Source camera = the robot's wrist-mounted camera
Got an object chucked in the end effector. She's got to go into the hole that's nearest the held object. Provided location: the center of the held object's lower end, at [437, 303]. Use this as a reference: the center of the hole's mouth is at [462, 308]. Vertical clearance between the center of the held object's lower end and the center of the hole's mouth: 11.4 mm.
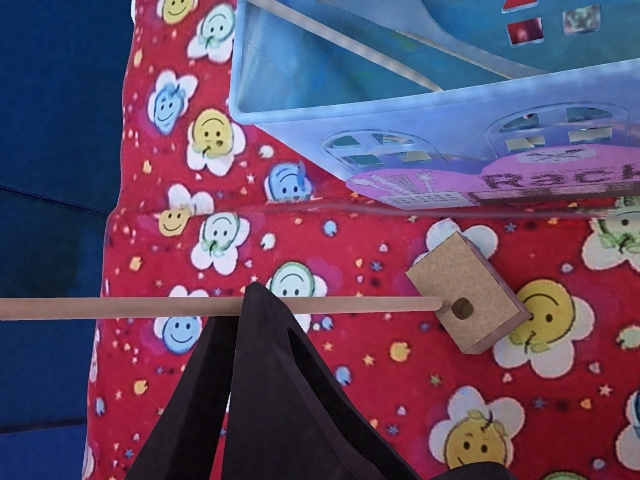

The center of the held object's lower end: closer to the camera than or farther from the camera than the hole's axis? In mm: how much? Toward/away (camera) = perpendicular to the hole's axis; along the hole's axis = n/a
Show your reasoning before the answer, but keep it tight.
Leading end at [437, 303], hole at [462, 308]
Gap along the axis ≈ 11.4 mm
Pushed straight in, it lands at [445, 306]
Its miss has a component of 16.7 px farther from the camera
Scale that way ≈ 2.47 px/mm
Offset = 16.7 / 2.47 = 6.8 mm
Final answer: farther, 6.8 mm

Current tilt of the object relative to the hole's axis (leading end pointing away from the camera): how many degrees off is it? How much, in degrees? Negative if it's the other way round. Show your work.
If it were straight, the object would be seen about 18° from end-on
It's seen about 29° from end-on
Its tail end leans 29 - 18 = 11° farther from the camera, so its leading end points closer to the camera
Final answer: -11

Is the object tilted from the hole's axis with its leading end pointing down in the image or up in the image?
up

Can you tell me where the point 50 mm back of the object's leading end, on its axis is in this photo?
[359, 304]

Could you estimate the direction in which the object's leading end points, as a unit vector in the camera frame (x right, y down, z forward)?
[0.65, 0.08, 0.75]

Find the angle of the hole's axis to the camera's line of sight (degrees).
16°

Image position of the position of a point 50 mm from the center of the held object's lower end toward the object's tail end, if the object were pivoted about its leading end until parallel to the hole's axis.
[387, 289]
